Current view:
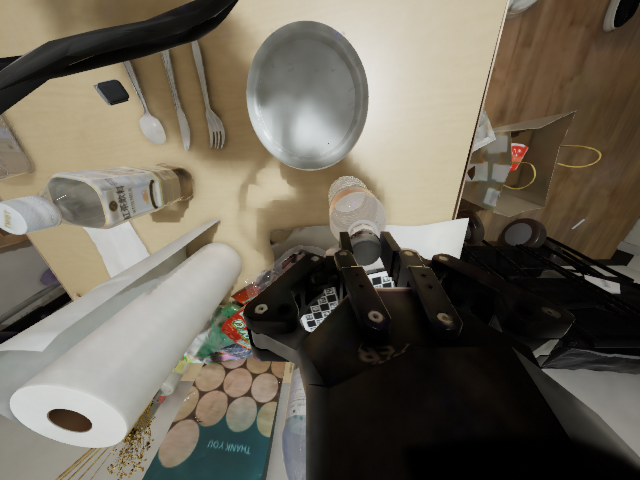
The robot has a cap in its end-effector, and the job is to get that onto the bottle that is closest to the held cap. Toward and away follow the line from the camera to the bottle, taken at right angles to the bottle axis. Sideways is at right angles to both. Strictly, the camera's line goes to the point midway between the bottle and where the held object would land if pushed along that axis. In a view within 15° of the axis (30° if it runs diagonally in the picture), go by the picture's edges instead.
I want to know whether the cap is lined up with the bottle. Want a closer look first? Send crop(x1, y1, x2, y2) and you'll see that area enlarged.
crop(300, 190, 400, 290)
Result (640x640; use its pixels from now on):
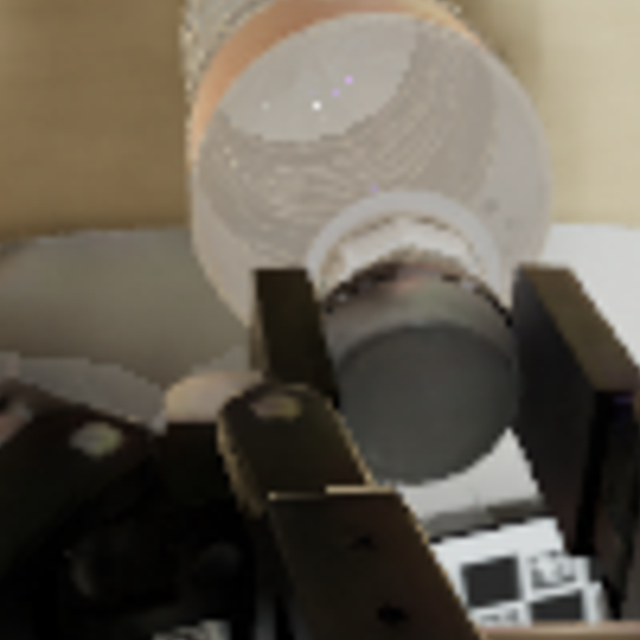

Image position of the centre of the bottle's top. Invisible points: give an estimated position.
x=409, y=312

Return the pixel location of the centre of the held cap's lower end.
x=404, y=359

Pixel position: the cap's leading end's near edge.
x=368, y=267

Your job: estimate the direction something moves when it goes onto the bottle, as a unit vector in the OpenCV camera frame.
[0.03, -0.42, 0.91]

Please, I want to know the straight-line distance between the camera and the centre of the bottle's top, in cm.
19.3 cm

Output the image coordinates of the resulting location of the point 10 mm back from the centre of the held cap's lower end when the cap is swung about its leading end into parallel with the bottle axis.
x=417, y=394

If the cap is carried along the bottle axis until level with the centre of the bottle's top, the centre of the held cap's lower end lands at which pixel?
x=383, y=302

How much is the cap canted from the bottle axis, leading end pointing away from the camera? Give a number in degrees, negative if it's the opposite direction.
-4

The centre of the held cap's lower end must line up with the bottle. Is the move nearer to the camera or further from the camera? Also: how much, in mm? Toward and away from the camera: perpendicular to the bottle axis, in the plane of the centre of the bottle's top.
further, 3 mm

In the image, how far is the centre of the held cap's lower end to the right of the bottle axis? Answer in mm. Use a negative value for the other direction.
-3

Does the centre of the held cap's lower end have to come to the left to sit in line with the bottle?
no

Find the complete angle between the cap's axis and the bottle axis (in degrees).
5°
